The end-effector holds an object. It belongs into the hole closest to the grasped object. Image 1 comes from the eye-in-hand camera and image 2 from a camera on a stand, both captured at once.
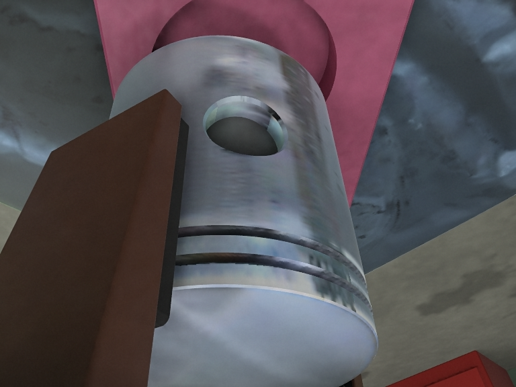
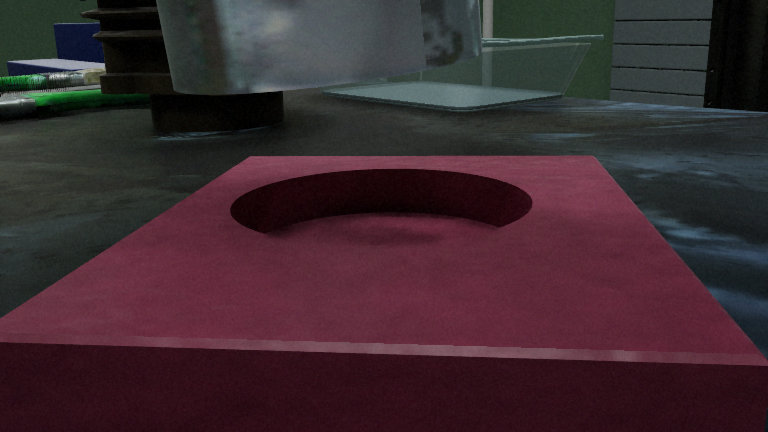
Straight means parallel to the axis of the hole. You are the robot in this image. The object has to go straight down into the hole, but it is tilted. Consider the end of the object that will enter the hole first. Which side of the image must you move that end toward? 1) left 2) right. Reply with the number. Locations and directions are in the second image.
1
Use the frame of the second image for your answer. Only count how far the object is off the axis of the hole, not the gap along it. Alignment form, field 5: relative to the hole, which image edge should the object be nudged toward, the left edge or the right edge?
Right edge
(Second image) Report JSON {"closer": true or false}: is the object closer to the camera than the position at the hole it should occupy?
{"closer": false}
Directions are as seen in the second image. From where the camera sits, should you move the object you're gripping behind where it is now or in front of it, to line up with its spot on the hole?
In front
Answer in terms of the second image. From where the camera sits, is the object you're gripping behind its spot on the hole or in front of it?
Behind
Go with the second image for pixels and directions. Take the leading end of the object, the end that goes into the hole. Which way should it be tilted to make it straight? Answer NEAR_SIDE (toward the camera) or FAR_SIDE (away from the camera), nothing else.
NEAR_SIDE
